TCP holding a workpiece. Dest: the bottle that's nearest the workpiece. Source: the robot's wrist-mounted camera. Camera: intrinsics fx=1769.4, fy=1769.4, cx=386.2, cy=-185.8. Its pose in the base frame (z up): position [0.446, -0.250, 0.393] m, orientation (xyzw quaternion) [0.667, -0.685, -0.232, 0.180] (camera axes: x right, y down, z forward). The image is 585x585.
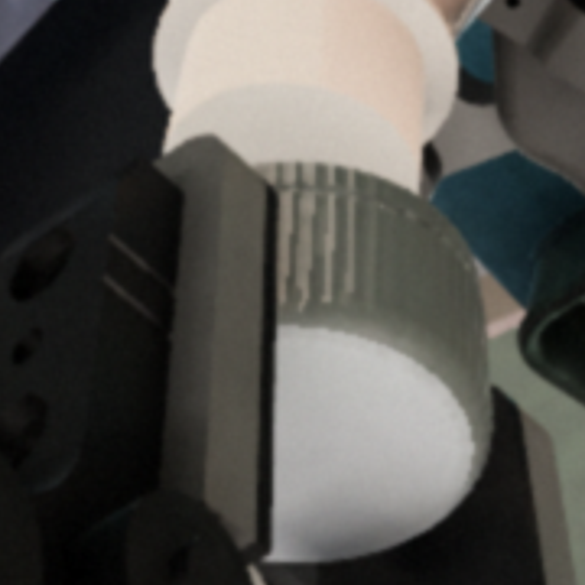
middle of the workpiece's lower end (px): [301, 290]
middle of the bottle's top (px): [290, 180]
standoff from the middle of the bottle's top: 14.8 mm
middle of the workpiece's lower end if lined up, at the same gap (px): [272, 299]
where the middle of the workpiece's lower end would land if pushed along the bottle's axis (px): [316, 171]

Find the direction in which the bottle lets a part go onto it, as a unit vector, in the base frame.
[0.00, 0.00, -1.00]

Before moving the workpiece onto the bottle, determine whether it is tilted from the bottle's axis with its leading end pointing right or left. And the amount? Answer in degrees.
2.9° left

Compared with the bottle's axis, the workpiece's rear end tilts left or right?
right

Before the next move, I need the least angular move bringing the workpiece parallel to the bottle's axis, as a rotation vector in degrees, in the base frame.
[-3, -1, 0]

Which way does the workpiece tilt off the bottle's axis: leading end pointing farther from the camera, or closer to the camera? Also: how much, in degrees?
1.5° farther

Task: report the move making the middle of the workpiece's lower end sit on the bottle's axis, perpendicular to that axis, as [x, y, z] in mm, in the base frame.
[-1.3, 2.7, 0.0]

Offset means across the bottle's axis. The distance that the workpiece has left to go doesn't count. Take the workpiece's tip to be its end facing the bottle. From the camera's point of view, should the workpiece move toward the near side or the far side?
Toward the far side.

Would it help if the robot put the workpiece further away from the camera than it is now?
Yes
